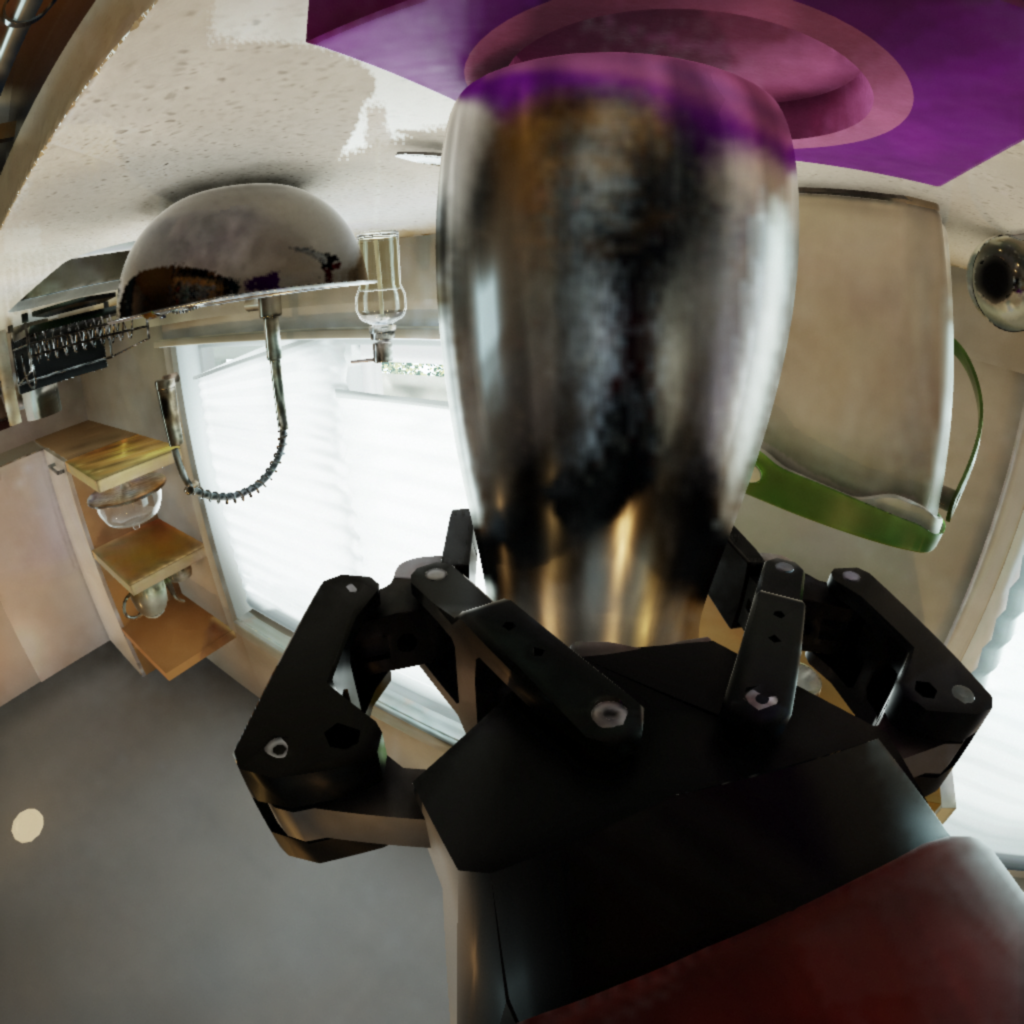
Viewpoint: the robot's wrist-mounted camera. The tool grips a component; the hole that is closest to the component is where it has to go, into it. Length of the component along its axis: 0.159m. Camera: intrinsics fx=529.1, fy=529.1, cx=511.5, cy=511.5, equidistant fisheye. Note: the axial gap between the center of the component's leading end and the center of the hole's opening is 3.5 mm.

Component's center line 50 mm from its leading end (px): [621, 298]
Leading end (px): [620, 102]
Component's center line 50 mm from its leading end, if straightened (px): [619, 299]
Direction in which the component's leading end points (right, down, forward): [-0.03, -0.88, -0.48]
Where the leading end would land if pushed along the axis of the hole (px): [620, 89]
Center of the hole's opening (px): [691, 93]
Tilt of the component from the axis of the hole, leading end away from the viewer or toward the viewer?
Toward
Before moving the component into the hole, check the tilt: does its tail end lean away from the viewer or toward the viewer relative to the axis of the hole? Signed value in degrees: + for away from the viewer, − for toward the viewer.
4.0
